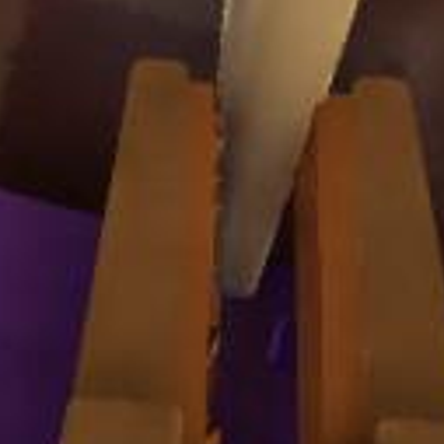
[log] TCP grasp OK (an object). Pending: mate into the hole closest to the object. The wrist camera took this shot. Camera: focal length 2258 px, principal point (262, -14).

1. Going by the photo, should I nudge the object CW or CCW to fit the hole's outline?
Nudge it 9° CW.

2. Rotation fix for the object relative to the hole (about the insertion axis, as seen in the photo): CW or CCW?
CW

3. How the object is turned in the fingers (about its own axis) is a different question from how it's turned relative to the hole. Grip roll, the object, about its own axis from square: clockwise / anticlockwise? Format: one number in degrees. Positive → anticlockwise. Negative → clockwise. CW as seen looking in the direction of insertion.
-2

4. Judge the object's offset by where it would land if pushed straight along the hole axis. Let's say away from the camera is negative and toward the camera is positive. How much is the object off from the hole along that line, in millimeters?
-2 mm

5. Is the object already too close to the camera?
No

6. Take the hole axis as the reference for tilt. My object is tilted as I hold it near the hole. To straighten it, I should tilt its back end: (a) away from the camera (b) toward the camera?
b

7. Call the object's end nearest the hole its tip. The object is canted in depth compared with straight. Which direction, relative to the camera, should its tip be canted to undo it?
Away from the camera
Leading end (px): (226, 288)
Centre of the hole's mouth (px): (329, 355)
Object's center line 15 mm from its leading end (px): (257, 150)
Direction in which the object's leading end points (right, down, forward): [-0.17, 0.80, 0.58]
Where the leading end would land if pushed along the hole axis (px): (221, 306)
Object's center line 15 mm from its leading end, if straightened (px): (248, 196)
